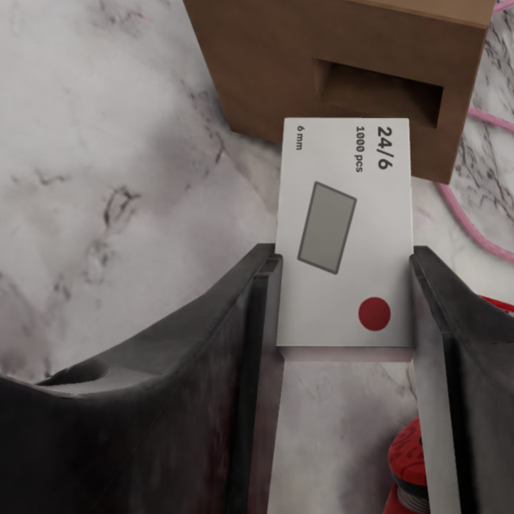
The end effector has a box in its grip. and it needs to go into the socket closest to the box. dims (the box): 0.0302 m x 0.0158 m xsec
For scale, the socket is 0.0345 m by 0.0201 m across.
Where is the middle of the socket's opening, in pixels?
x=376, y=94
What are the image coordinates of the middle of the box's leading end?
x=347, y=133
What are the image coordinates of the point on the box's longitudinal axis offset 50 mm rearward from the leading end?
x=343, y=332
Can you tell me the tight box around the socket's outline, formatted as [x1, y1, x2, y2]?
[311, 57, 443, 129]
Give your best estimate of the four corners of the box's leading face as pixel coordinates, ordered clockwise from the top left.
x=284, y=116, x=409, y=117, x=404, y=149, x=290, y=149
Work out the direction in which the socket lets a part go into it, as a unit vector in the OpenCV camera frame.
[0.28, -0.85, 0.45]
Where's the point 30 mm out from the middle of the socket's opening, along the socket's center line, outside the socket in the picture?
x=343, y=192
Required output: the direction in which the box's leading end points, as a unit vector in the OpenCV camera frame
[0.01, -0.88, 0.47]
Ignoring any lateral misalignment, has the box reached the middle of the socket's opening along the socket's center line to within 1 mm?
No
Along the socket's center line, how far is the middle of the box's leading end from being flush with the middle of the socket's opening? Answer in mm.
15 mm
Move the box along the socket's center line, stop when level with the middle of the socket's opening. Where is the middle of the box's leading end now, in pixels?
x=363, y=86
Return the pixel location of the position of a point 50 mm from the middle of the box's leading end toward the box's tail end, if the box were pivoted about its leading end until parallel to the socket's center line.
x=281, y=323
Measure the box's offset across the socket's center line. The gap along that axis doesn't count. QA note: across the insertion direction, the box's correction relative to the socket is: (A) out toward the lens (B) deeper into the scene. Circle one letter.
B
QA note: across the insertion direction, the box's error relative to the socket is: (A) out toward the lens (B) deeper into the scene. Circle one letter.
A
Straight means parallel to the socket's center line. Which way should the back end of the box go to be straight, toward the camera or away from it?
Away from the camera, by 3°.
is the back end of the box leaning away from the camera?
no
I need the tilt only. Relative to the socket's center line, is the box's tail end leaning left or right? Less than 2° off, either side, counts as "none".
Right
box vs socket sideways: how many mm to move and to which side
4 mm, right
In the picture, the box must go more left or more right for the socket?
More right
